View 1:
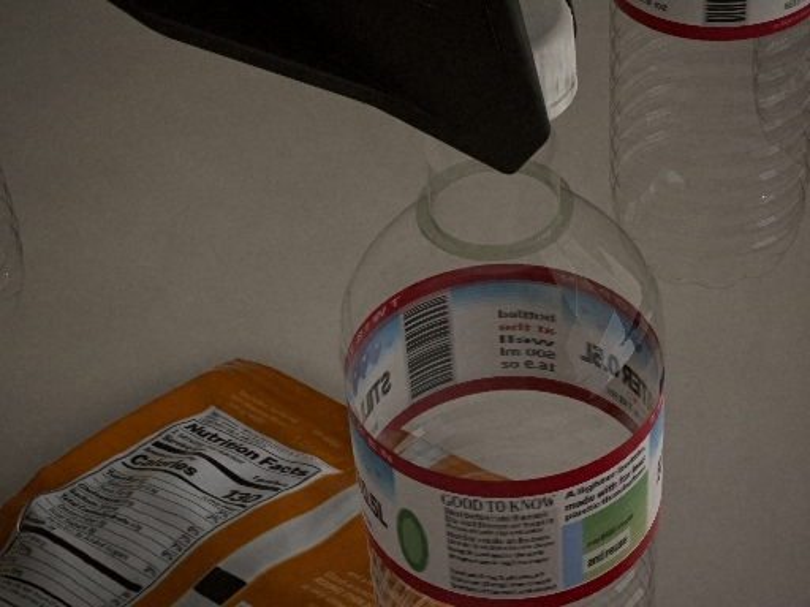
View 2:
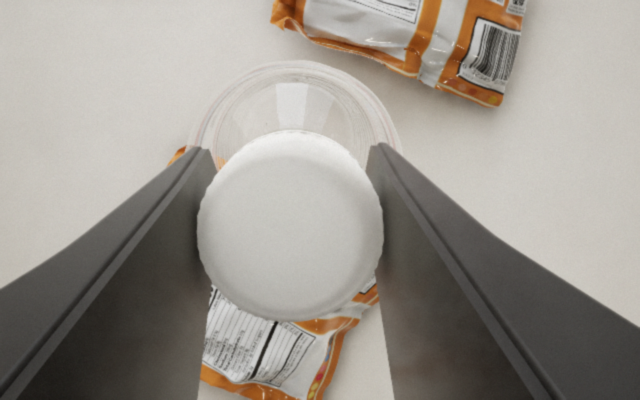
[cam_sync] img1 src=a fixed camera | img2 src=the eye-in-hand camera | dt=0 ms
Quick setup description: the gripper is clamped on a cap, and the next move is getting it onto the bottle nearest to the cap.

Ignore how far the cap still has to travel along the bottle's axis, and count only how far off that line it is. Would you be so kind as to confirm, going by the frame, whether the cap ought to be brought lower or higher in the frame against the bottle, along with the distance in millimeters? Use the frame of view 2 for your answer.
Lower, 1.6 mm
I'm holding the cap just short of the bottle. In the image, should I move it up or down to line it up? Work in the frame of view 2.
down
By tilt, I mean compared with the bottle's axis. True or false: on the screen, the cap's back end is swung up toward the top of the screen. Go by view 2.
False
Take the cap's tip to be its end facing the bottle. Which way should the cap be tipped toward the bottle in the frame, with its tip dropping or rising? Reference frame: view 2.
dropping
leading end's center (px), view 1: [496, 87]
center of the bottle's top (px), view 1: [494, 203]
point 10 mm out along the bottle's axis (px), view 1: [491, 160]
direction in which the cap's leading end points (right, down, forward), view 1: [0.10, 0.75, 0.65]
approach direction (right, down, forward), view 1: [0.08, 0.74, 0.67]
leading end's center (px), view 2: [293, 212]
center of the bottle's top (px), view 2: [293, 192]
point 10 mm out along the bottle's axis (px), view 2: [292, 201]
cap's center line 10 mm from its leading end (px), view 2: [291, 228]
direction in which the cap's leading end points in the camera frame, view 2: [-0.04, -0.23, 0.97]
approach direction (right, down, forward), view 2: [-0.04, -0.20, 0.98]
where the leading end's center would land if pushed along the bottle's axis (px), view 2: [294, 185]
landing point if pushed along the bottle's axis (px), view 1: [502, 205]
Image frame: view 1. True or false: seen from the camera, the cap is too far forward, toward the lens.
True
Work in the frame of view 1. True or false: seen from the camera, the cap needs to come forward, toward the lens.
False
